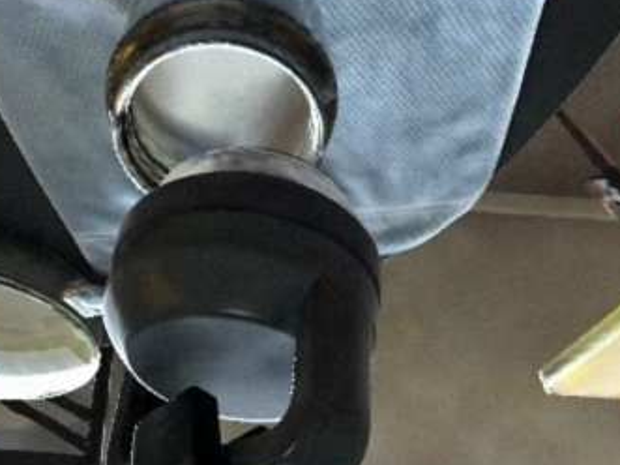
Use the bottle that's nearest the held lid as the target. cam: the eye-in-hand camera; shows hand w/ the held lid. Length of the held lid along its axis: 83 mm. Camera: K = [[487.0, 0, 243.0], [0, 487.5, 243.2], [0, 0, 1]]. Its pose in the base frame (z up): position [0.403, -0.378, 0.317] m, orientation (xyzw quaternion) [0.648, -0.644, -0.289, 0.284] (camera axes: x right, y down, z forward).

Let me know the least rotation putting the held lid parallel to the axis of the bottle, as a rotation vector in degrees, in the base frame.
[6, 0, 0]

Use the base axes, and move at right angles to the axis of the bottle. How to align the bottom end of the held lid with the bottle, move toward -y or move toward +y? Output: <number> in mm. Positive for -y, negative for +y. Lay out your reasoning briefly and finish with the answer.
Move to the right ≈ -12.1 mm, along [-0.03, -1.00, 0.00]
Move away from the viewer ≈ -13.9 mm, along [-1.00, 0.03, 0.00]
y: -12.1 × -1.0 + -13.9 × 0.03 = 11.7 mm
=> -11.7

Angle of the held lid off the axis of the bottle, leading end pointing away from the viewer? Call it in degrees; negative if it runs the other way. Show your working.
Leading end at (252, 230)
50 mm back along its center line: (232, 367)
If it were straight, that would be at (253, 369)
The difference has a component of 0.4 px toward the viewer
At about 1.85 px/mm, that's 0.4 / 1.85 = 0.2 mm
Its tail end leans asin(0.2 / 50) = 0° that way
=> 0

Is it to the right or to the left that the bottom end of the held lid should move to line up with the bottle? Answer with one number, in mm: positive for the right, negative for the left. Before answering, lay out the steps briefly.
Leading end at (252, 230), bottle at (219, 146)
Gap along the axis ≈ 26.7 mm
Pushed straight in, it lands at (252, 178)
Its miss has a component of 34.1 px to the right
Scale that way ≈ 2.81 px/mm
Offset = 34.1 / 2.81 = 12.1 mm
=> -12.1

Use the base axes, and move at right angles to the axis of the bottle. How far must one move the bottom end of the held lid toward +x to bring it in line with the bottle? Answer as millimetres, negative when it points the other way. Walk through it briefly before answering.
Move to the right ≈ -12.1 mm, along [-0.03, -1.00, 0.00]
Move away from the viewer ≈ -13.9 mm, along [-1.00, 0.03, 0.00]
x: -12.1 × -0.03 + -13.9 × -1.0 = 14.3 mm
=> 14.3

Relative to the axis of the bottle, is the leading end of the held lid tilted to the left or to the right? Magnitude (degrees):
Right, 6 degrees

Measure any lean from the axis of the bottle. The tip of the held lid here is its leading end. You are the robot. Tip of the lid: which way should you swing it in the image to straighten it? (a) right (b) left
b

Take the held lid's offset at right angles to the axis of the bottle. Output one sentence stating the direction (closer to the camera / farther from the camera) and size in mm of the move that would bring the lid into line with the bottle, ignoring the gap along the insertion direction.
Move it 13.9 mm closer to the camera.

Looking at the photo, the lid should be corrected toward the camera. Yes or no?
Yes
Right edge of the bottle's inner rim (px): (321, 149)
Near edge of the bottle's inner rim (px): (219, 46)
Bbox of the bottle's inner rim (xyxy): [116, 47, 321, 218]
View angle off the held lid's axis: 46 degrees
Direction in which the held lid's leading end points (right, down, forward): [0.12, -0.73, 0.67]
